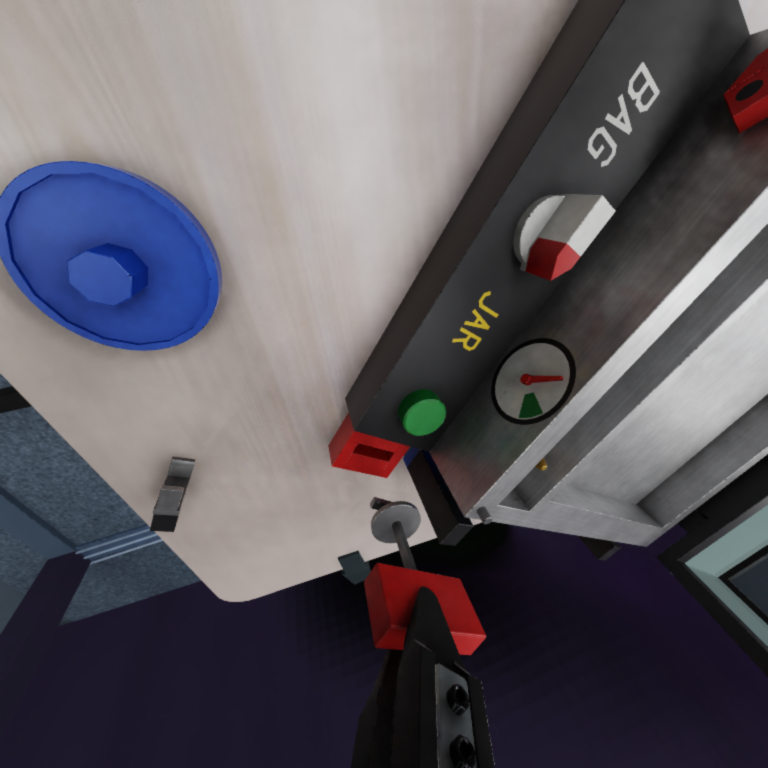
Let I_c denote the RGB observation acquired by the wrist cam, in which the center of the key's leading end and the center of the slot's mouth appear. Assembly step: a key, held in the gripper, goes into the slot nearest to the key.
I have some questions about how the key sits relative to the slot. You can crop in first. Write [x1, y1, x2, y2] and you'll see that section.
[290, 410, 540, 660]
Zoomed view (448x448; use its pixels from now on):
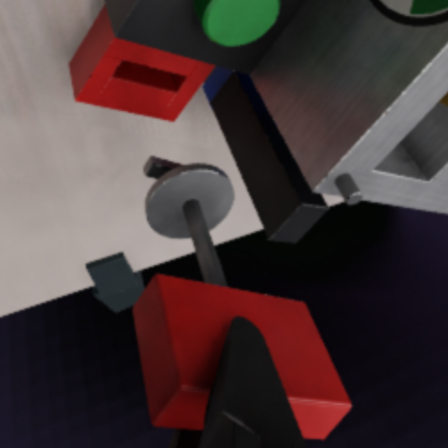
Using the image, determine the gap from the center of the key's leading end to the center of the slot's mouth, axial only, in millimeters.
34 mm
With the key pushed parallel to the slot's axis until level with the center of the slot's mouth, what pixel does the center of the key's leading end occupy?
(153, 89)
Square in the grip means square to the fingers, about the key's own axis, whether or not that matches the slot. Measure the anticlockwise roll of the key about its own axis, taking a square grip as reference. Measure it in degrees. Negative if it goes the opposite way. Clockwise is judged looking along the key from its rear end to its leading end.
1
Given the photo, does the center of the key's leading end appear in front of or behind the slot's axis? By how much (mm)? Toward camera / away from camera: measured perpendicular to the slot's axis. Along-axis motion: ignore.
behind, 6 mm
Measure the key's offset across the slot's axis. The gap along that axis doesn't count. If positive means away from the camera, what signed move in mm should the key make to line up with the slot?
-6 mm
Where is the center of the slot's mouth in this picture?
(150, 77)
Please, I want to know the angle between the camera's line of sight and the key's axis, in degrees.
46°
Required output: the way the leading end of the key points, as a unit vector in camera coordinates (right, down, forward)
[-0.22, -0.38, 0.90]
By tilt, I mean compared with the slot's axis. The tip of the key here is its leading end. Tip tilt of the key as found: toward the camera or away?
As found, the tip is tilted 10° away from the camera.
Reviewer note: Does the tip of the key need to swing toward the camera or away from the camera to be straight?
The tip needs to swing 10° toward the camera.
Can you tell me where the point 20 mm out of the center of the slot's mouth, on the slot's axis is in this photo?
(165, 120)
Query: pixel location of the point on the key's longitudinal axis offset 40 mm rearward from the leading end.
(217, 287)
